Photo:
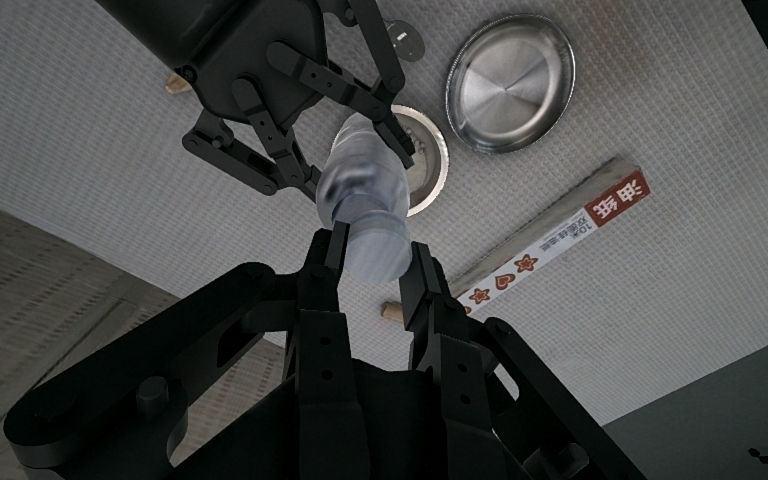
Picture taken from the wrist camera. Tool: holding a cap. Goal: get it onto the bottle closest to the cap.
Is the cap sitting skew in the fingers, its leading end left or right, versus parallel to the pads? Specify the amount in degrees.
0°

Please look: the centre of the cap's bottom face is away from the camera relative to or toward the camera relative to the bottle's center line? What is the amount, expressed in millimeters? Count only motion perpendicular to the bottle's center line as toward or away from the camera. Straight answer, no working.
toward, 0.7 mm

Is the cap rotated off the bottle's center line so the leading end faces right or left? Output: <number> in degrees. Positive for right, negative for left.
0

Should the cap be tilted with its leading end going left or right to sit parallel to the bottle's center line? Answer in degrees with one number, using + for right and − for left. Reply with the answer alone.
0

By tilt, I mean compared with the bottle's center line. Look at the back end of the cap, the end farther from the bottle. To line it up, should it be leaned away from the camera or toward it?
Toward it

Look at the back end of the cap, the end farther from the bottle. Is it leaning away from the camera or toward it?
Away
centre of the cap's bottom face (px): (377, 237)
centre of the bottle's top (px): (360, 234)
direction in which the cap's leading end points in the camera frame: [0.00, -0.59, 0.81]
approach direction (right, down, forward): [-0.01, -0.53, 0.85]
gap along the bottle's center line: 3.6 mm
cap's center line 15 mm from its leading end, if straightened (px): (377, 255)
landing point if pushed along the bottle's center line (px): (377, 234)
